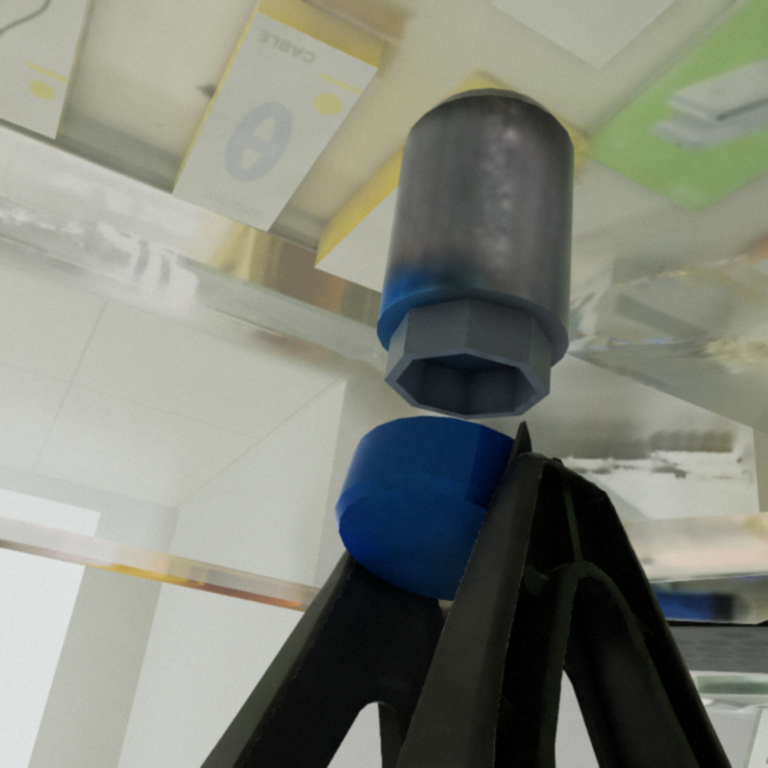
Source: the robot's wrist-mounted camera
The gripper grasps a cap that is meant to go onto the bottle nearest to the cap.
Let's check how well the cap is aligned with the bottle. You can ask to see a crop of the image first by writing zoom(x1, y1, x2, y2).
zoom(250, 270, 630, 650)
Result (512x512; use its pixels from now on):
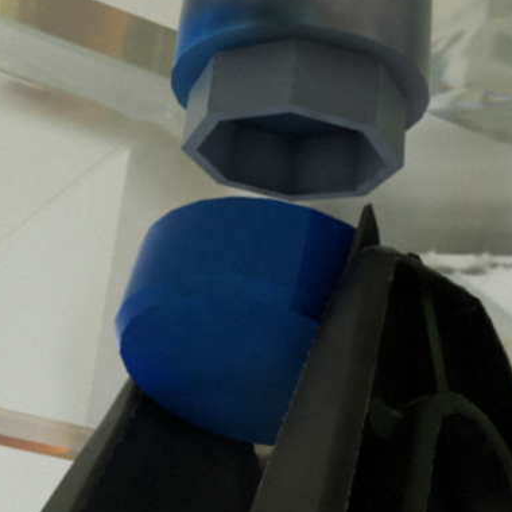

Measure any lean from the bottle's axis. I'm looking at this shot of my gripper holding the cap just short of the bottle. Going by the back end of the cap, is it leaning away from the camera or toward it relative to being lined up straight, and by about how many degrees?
Toward the camera, 16°

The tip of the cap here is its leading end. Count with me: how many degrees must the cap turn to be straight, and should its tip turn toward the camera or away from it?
16 degrees, toward the camera.

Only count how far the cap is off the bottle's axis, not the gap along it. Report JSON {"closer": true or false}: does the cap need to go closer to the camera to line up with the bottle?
{"closer": true}

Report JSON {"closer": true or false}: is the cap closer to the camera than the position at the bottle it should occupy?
{"closer": false}

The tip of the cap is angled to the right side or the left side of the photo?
It is angled to the right side.

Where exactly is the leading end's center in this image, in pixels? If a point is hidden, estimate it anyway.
(271, 287)

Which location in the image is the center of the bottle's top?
(289, 158)

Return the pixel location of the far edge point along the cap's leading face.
(261, 359)

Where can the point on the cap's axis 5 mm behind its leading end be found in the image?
(261, 332)

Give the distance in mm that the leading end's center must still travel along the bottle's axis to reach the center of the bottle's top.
11 mm

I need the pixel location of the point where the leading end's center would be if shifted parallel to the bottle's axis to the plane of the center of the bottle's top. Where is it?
(281, 179)
